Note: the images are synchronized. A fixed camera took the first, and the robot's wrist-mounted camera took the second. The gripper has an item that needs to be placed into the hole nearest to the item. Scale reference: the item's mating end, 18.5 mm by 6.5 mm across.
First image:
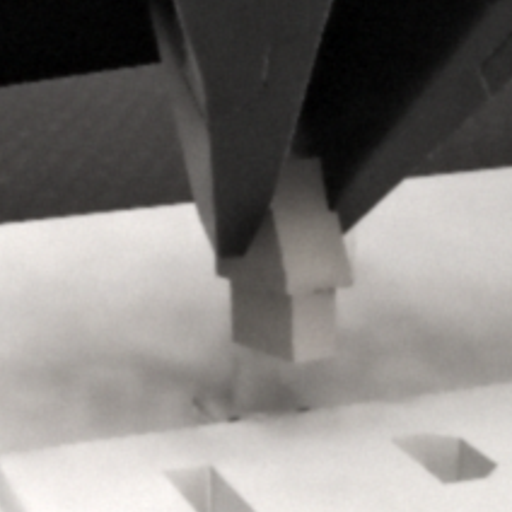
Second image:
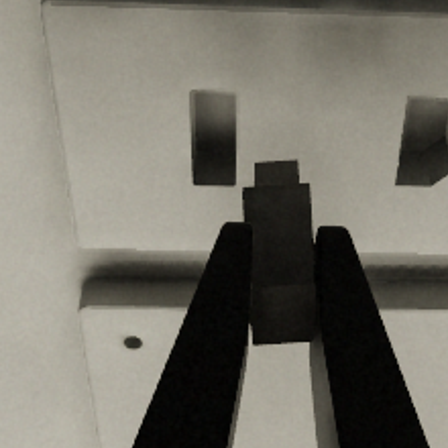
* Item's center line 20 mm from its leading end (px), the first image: (278, 202)
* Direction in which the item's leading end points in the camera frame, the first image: [0.09, 0.94, 0.33]
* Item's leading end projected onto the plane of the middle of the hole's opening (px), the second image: (279, 140)

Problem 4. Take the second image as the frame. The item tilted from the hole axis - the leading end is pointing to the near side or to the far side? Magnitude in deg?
Far side, 8°

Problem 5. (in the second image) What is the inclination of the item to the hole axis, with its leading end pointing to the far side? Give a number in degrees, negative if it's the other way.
+8
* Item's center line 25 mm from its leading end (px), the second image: (283, 311)
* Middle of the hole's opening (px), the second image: (213, 140)
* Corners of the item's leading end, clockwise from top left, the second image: (254, 162), (298, 159), (305, 261), (264, 263)

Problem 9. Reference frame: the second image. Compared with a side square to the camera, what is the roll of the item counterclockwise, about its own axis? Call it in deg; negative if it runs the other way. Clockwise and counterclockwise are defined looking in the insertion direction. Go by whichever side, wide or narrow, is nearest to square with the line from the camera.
+3
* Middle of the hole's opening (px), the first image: (208, 491)
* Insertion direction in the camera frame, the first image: [0.05, 0.89, 0.45]

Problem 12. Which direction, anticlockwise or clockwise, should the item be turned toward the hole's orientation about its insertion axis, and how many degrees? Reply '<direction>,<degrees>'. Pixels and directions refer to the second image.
clockwise,6

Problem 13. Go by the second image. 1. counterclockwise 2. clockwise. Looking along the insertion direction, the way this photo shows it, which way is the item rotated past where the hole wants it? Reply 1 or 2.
1
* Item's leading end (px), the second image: (280, 213)
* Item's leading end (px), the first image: (283, 348)
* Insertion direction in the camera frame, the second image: [-0.05, -0.68, 0.74]
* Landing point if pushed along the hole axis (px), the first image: (280, 479)

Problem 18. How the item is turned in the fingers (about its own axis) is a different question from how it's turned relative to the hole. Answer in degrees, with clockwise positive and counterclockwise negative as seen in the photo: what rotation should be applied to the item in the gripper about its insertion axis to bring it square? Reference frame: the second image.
+7°

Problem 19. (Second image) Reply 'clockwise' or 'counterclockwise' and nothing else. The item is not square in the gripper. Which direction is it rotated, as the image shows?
counterclockwise

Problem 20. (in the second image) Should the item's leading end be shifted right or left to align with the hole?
Left

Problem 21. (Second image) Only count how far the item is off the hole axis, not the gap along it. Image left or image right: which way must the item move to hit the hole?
Image left
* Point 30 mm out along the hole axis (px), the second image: (205, 259)
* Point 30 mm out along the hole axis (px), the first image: (208, 286)

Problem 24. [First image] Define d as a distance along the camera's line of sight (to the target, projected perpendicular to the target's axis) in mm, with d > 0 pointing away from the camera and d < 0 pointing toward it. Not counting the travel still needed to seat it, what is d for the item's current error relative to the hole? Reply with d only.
4

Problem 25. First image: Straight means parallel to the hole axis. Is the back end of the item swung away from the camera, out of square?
Yes
